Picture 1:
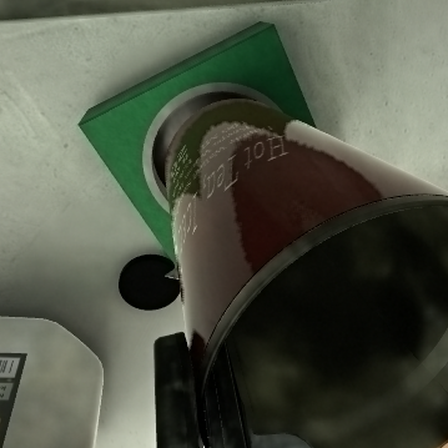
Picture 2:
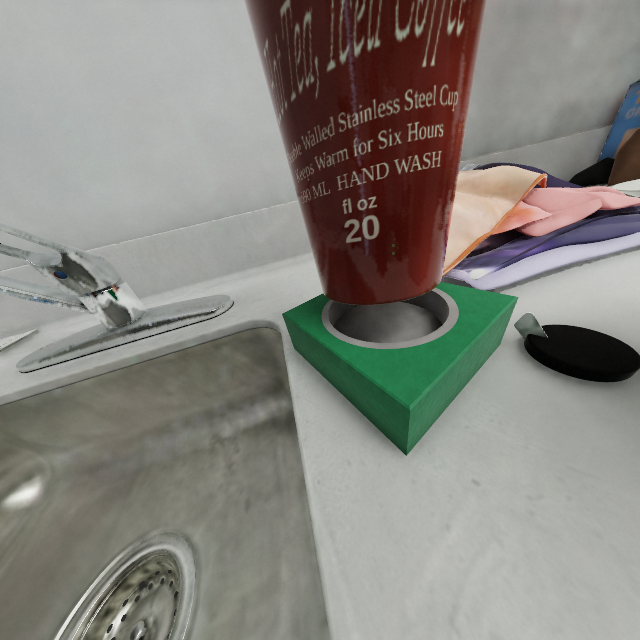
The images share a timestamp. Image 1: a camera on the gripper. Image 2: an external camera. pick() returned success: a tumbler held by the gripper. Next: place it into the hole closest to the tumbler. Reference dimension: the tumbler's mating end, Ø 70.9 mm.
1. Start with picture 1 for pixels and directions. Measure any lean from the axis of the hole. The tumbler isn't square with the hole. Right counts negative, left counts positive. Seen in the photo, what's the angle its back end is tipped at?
-5.1°

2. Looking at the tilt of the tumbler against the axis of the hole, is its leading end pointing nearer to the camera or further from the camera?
nearer

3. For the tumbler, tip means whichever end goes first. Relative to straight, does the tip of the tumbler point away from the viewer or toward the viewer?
toward

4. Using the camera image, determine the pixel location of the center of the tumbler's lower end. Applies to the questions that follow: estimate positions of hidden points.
(234, 167)

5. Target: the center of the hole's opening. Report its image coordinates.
(222, 161)

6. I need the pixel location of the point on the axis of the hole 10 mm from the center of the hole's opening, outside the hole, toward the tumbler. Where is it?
(225, 167)

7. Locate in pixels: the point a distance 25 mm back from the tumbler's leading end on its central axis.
(248, 186)

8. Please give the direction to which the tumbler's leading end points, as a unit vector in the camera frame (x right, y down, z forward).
[-0.32, -0.42, 0.85]

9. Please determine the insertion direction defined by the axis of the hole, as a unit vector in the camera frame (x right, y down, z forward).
[-0.22, -0.42, 0.88]

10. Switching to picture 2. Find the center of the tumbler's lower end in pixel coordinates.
(376, 283)

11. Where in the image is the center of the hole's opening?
(382, 306)

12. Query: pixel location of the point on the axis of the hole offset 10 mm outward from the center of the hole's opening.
(382, 292)

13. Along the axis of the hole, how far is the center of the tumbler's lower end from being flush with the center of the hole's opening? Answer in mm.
15.0 mm

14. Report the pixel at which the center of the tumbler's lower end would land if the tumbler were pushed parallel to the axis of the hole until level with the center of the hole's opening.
(377, 303)

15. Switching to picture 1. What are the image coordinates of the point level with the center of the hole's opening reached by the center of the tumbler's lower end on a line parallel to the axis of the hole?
(230, 158)

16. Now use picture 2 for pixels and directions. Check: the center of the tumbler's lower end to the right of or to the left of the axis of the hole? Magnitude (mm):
3.1 mm left

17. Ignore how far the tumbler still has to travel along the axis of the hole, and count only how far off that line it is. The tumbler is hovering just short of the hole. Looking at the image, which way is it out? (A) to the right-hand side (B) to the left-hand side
B

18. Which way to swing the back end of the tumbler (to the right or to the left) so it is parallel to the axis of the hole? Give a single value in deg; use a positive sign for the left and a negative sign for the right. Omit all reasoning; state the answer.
-1.3

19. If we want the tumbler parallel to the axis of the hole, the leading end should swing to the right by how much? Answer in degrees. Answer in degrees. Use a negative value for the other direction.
-1.3
